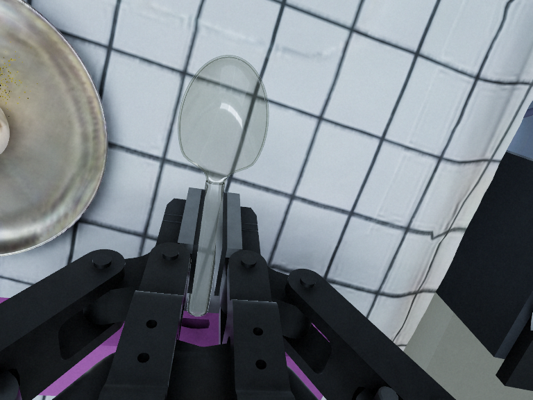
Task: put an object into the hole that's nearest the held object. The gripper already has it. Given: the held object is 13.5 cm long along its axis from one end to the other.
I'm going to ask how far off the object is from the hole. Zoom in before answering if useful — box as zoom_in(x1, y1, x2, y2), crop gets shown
zoom_in(120, 260, 220, 360)
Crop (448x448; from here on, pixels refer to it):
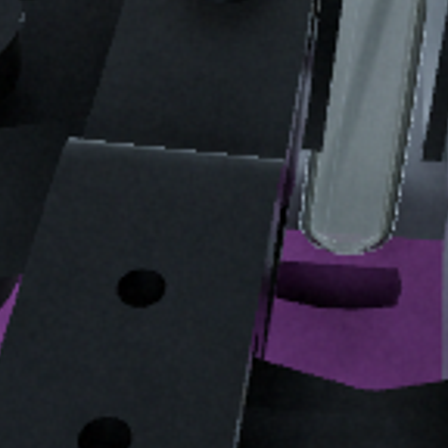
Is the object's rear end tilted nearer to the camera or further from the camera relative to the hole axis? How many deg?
Nearer, 0.7°
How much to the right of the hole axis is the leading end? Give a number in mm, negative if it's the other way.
0
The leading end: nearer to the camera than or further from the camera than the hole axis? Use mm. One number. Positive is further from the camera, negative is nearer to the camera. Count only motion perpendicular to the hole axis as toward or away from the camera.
2
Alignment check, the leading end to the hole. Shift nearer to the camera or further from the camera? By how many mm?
Nearer, 2 mm
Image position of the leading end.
[343, 252]
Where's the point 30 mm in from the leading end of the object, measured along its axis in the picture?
[367, 77]
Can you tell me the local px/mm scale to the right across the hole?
8.8
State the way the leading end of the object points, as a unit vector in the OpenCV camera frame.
[-0.18, 0.78, 0.60]
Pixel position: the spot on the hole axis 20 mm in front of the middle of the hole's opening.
[351, 173]
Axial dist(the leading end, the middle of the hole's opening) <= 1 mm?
No
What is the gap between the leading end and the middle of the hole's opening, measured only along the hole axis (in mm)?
3 mm
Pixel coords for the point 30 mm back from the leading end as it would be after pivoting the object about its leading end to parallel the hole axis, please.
[368, 75]
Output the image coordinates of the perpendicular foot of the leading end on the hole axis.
[338, 268]
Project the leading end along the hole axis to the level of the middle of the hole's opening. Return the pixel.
[341, 270]
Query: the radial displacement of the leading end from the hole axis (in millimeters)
2 mm
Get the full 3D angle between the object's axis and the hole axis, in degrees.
0.7°
